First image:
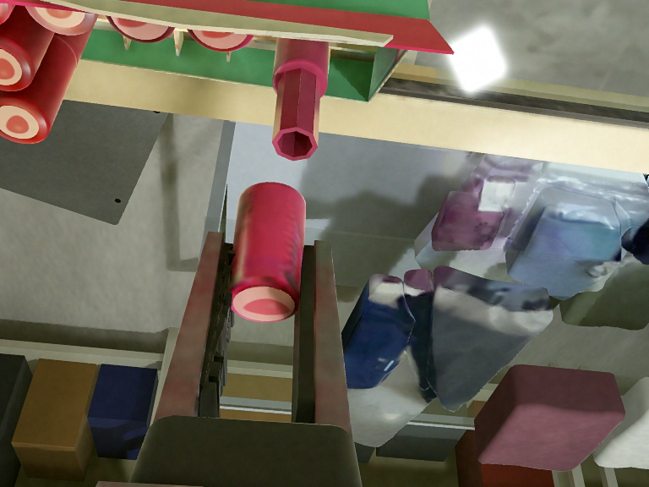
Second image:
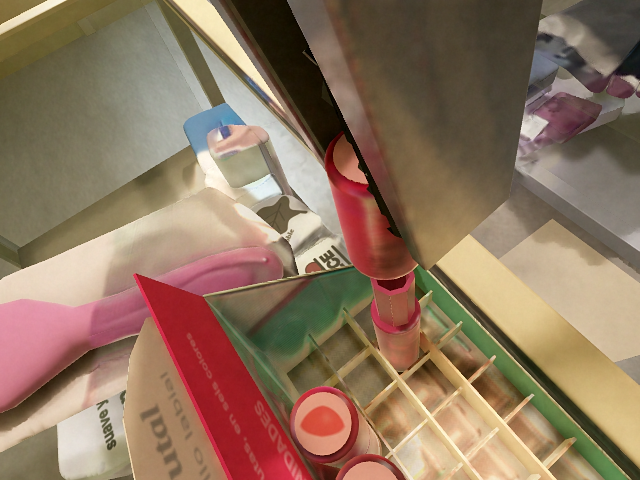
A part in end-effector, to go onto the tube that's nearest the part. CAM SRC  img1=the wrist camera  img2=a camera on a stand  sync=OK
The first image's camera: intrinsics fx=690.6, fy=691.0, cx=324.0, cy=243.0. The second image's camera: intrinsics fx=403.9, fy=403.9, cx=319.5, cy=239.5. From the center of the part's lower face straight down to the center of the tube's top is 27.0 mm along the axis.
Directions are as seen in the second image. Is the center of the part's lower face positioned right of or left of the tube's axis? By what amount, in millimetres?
left, 0.7 mm
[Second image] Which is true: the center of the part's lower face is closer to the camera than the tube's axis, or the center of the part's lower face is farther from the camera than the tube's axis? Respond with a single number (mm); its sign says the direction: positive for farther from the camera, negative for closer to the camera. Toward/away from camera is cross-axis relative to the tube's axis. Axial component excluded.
-6.1
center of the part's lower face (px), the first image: [272, 204]
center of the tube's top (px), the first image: [295, 144]
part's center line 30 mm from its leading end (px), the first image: [263, 304]
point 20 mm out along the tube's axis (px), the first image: [290, 196]
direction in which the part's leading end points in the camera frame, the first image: [0.02, -0.78, 0.62]
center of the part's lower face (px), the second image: [385, 246]
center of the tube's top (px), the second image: [391, 274]
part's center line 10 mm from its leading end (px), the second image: [382, 221]
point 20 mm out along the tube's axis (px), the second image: [387, 239]
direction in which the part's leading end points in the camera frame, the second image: [0.19, 0.53, 0.83]
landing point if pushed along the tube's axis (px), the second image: [391, 294]
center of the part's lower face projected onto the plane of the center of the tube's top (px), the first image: [279, 132]
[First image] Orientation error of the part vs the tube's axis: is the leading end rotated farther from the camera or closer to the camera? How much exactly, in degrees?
closer, 1 degree
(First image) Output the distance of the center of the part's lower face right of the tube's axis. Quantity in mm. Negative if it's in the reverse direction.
-4.6
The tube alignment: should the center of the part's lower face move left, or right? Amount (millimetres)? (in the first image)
right, 4.6 mm
